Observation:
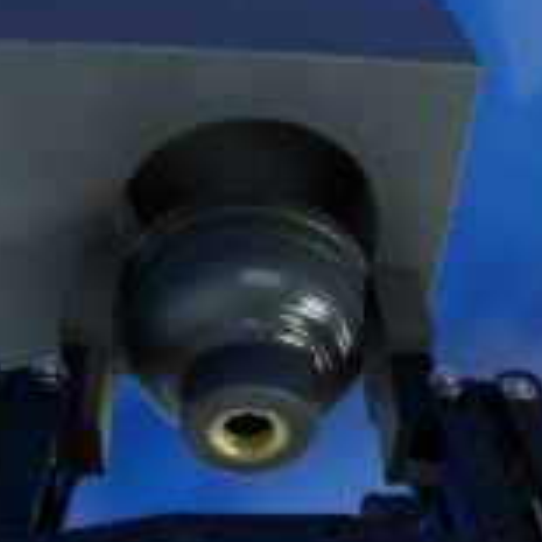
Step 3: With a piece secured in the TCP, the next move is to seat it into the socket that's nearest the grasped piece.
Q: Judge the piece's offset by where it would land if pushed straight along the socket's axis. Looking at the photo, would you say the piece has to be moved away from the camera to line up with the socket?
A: No

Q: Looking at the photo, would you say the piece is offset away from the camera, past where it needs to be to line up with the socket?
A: Yes

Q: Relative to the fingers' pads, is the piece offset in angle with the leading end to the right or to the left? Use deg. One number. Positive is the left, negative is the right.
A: 0

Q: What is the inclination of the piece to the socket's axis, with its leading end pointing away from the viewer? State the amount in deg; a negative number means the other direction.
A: 0

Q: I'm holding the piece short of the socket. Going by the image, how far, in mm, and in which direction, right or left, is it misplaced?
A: 1.0 mm, left
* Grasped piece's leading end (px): [244, 293]
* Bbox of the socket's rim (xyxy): [115, 118, 379, 331]
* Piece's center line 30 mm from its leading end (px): [248, 429]
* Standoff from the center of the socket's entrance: 7.2 mm
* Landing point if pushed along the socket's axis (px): [243, 267]
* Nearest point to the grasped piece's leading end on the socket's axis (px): [249, 260]
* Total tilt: 0 deg
